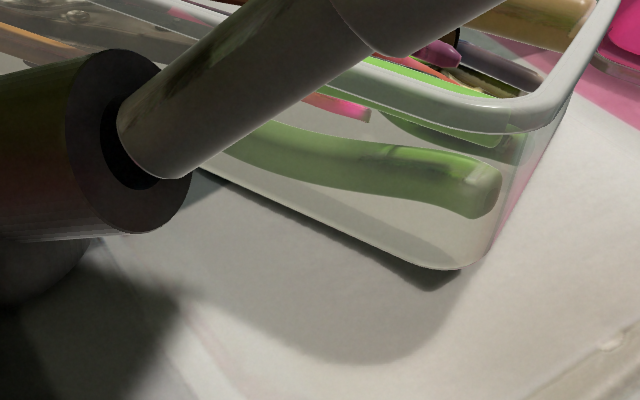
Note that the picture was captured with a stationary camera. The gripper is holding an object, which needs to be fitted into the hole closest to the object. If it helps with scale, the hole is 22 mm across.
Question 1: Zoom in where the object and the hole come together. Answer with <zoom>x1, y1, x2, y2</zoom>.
<zoom>40, 0, 420, 380</zoom>
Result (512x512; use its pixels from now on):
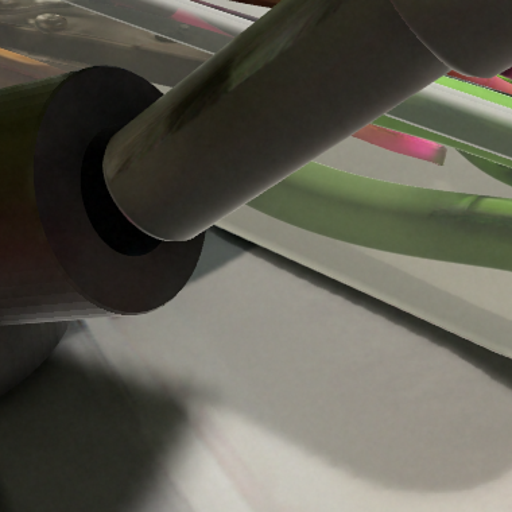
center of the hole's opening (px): [129, 190]
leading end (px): [151, 188]
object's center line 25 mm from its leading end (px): [258, 111]
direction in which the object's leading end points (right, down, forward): [-0.76, 0.43, 0.48]
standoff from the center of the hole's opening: 4.5 mm
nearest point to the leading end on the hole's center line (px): [150, 187]
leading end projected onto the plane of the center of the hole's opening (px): [130, 192]
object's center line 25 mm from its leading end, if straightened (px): [277, 169]
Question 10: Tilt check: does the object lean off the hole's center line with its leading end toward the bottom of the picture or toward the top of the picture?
down
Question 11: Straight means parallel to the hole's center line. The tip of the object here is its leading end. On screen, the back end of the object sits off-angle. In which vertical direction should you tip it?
Down
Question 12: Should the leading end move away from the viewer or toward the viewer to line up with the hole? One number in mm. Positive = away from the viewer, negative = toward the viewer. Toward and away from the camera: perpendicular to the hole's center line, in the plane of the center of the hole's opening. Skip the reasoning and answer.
-0.1
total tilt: 22°
